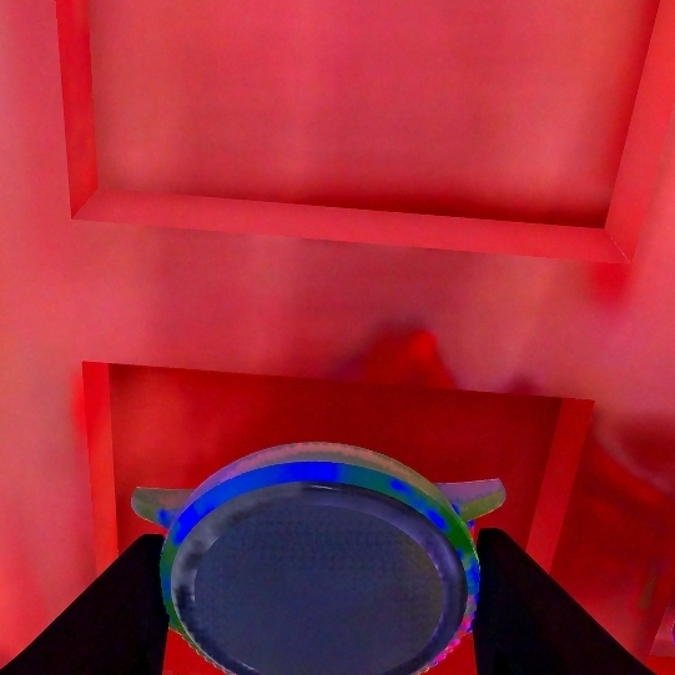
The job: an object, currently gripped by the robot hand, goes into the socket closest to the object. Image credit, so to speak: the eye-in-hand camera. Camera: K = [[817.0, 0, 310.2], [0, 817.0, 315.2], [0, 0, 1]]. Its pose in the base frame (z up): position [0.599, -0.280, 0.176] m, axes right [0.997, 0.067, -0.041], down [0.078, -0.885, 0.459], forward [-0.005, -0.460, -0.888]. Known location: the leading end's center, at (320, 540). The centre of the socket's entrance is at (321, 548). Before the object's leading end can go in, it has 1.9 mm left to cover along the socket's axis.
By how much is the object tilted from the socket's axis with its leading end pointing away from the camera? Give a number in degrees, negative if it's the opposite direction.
-1

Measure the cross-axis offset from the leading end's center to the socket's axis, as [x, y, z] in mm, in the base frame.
[0.4, -3.2, 0.0]

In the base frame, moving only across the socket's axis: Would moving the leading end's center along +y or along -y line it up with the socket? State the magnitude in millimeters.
3.2 mm -y

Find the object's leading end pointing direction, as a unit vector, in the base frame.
[0.00, 0.02, -1.00]

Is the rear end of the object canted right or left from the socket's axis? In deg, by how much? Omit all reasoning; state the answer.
0 deg

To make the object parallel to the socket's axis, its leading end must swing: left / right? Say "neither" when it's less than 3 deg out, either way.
neither

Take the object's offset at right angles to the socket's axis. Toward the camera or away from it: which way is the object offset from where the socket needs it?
Toward

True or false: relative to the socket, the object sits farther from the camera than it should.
False

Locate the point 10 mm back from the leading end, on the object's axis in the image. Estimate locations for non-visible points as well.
(318, 594)

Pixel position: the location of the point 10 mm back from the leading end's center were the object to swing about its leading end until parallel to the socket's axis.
(318, 593)

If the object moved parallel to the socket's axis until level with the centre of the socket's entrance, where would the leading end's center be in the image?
(321, 531)
